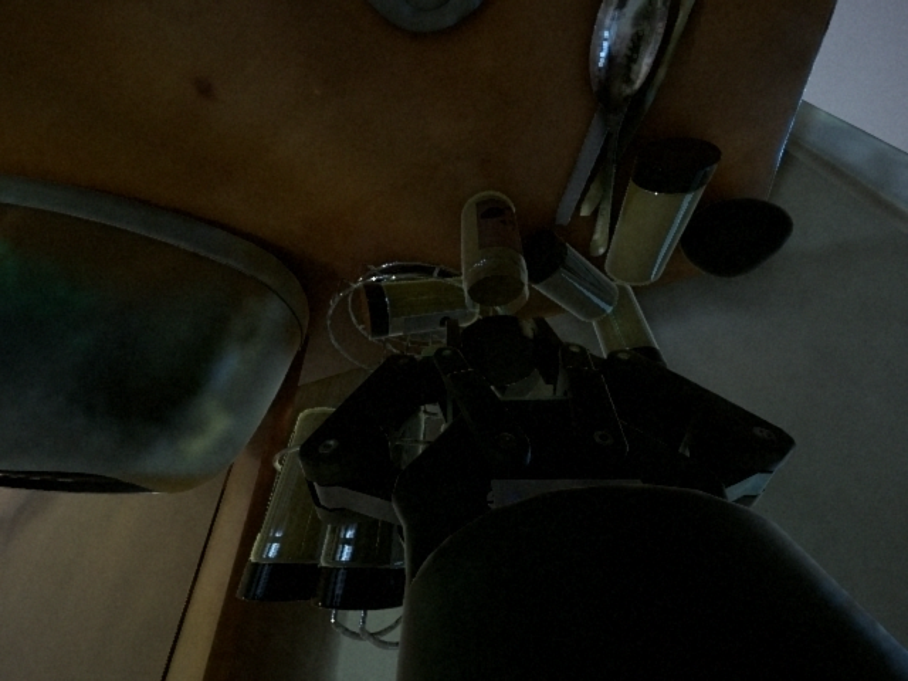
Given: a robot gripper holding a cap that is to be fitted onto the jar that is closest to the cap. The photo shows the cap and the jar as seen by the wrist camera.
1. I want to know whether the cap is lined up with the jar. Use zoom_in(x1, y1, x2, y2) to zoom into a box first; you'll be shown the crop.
zoom_in(420, 220, 570, 370)
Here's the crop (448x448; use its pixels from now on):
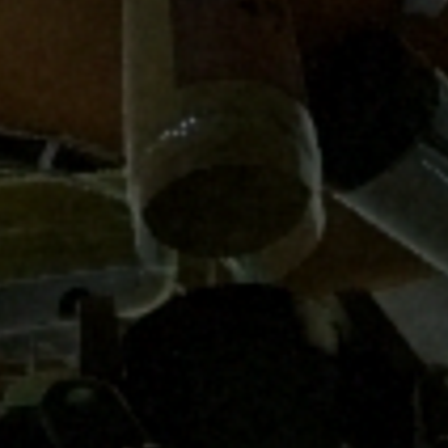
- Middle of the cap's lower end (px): x=227, y=370
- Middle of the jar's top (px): x=224, y=202
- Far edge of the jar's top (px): x=230, y=258
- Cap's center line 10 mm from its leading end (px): x=233, y=410
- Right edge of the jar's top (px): x=312, y=191
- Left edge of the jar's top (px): x=139, y=213
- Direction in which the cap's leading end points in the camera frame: [-0.02, -0.71, 0.70]
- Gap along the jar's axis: 45.0 mm
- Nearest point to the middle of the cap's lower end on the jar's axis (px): x=243, y=374
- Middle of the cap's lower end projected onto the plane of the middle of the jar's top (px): x=210, y=198
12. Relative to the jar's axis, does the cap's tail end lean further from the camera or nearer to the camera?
Nearer
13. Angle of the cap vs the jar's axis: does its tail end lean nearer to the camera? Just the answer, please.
Yes
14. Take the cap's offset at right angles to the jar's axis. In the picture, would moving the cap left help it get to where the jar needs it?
No
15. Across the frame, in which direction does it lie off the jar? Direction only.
left
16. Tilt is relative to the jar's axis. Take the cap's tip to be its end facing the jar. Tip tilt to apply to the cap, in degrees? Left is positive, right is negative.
-2.9°
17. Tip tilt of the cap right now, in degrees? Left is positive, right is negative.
+2.9°
